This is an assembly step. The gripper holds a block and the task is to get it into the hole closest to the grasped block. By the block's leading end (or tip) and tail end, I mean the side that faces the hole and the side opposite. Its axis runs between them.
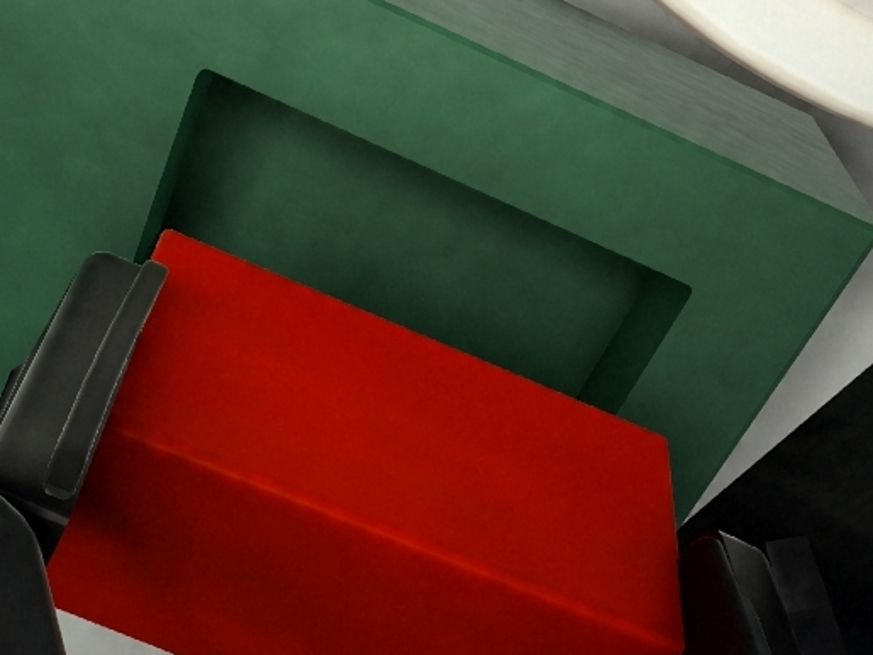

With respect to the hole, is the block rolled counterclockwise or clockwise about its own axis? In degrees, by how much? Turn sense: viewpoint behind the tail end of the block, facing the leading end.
clockwise, 1°
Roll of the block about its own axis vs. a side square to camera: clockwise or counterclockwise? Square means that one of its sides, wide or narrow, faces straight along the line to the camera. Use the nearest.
clockwise
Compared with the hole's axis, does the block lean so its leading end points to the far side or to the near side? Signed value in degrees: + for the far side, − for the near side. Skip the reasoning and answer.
-12
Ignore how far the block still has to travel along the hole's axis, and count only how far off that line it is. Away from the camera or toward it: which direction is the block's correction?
Toward the camera.
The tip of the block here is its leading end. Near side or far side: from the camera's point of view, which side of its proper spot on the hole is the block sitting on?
Far side
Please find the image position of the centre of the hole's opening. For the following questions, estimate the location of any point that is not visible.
(392, 297)
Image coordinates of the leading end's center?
(370, 419)
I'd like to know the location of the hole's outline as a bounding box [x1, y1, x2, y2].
[132, 71, 690, 486]
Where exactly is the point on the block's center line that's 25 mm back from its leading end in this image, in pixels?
(338, 595)
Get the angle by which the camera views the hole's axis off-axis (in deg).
26°
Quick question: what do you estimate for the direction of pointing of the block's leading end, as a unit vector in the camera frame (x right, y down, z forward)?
[0.14, -0.62, 0.77]
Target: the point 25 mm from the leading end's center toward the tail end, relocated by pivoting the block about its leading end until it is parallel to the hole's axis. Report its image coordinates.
(345, 555)
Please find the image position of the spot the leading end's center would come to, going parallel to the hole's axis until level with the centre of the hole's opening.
(383, 353)
